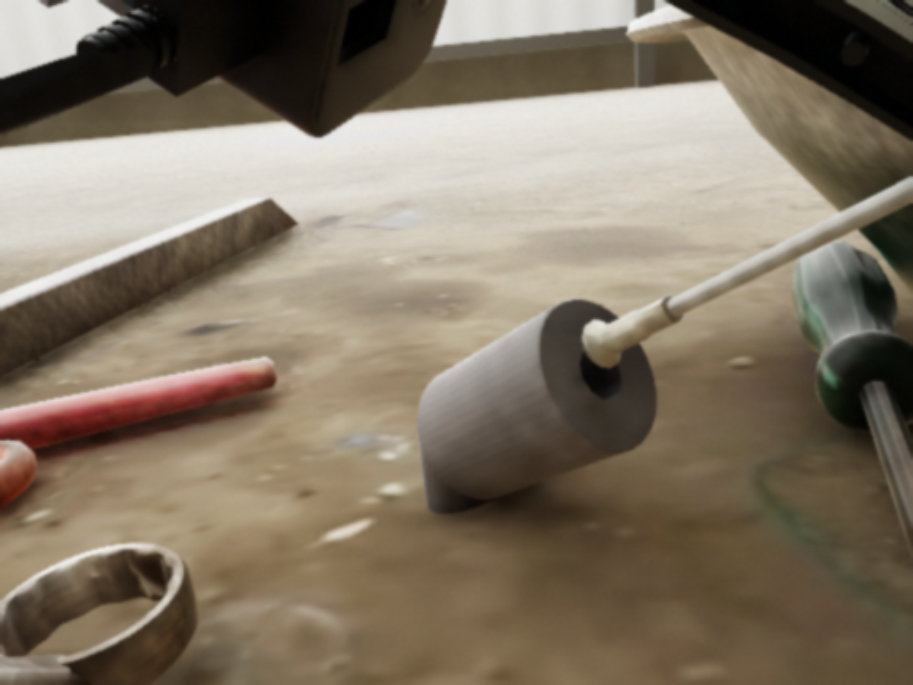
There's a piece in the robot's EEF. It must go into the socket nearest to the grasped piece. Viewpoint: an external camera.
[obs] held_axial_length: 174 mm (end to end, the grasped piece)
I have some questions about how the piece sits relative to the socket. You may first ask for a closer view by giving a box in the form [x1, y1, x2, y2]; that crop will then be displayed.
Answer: [520, 250, 760, 490]
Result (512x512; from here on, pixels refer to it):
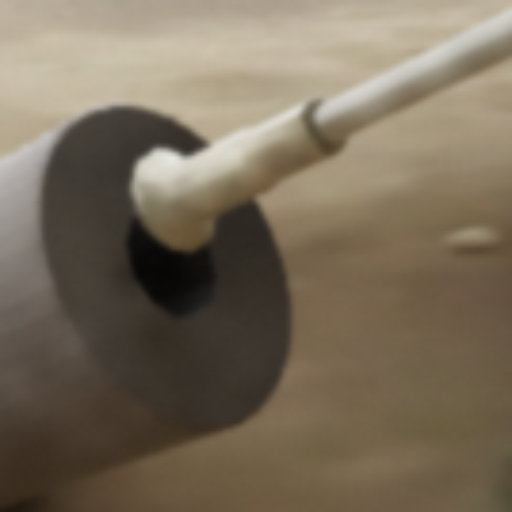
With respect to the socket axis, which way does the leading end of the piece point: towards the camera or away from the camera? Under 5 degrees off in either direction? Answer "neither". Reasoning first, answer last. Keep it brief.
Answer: Leading end at [158, 208]
20 mm back along its center line: [342, 117]
If it were straight, that would be at [339, 116]
The difference has a component of 2.2 px away from the camera
At about 7.19 px/mm, that's 2.2 / 7.19 = 0.3 mm
Its rear end leans asin(0.3 / 20) = 1° that way, so its leading end points towards the camera
Answer: neither
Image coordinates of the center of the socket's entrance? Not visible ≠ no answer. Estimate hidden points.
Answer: [172, 261]
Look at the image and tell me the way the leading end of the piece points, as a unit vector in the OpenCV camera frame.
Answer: [-0.58, 0.36, 0.73]
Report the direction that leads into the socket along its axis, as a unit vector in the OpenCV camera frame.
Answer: [-0.57, 0.36, 0.74]
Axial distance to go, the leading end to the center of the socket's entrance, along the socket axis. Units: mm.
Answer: 1.7 mm
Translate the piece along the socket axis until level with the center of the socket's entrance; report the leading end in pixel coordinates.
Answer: [144, 215]
